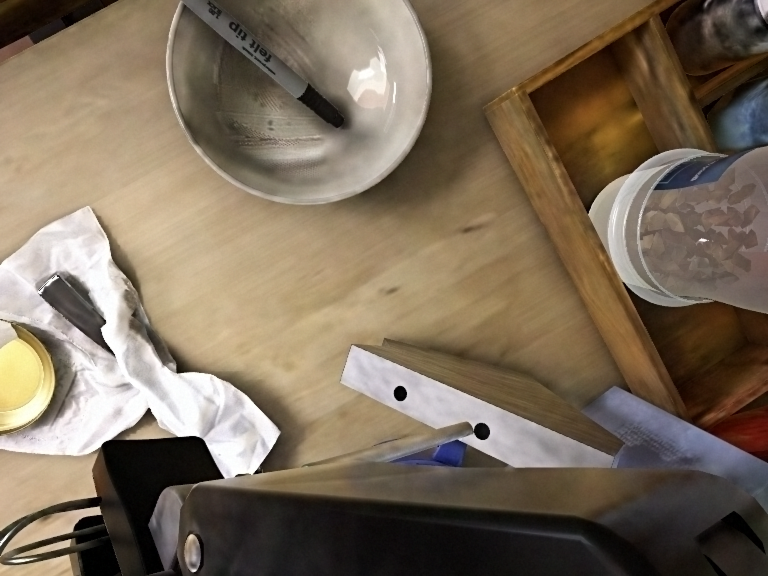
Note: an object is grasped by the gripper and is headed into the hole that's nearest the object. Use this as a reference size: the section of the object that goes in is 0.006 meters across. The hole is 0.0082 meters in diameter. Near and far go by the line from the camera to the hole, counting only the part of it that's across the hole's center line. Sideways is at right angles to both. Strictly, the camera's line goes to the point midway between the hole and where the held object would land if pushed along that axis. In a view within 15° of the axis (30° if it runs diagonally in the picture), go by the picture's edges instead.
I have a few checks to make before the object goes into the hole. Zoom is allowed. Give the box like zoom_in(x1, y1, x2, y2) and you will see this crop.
zoom_in(410, 360, 530, 480)
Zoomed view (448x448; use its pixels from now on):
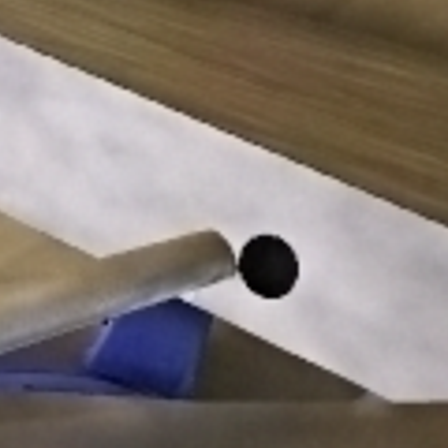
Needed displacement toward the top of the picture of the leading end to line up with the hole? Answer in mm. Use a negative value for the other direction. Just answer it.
-3.1
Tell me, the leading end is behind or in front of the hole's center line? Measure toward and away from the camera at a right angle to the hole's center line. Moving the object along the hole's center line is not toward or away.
In front
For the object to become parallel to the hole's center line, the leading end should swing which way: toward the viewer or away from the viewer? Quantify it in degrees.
Away, 6.2 degrees
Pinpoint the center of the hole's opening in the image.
[268, 266]
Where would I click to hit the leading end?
[230, 250]
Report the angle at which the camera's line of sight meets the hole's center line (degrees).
20.7 degrees
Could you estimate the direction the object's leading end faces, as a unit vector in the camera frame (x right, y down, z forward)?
[0.59, 0.09, 0.80]
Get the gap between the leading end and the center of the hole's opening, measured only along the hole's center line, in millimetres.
29.3 mm
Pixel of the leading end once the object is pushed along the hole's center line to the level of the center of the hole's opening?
[310, 226]
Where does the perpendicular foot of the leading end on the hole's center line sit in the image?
[184, 294]
